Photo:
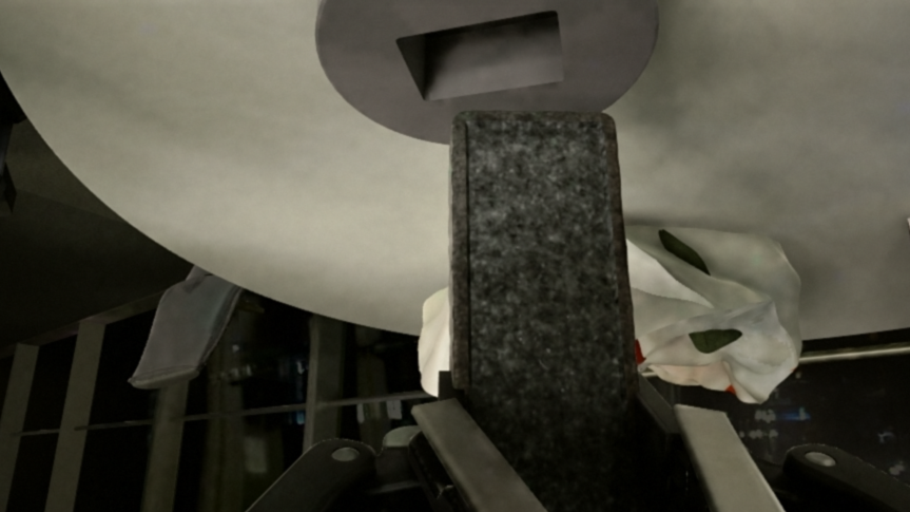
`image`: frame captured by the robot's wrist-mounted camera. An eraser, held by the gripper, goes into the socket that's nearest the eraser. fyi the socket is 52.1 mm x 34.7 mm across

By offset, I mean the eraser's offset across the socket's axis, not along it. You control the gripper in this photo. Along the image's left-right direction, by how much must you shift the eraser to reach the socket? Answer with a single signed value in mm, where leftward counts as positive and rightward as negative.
+13.3 mm

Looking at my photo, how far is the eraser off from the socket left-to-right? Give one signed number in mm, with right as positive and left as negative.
+13.3 mm

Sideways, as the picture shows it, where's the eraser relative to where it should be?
Too far right

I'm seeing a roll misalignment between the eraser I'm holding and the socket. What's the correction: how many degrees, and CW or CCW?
16° CCW

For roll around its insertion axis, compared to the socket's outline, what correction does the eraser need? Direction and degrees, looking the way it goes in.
Counterclockwise 16°

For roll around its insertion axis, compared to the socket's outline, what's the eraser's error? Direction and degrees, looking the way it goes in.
Clockwise 16°
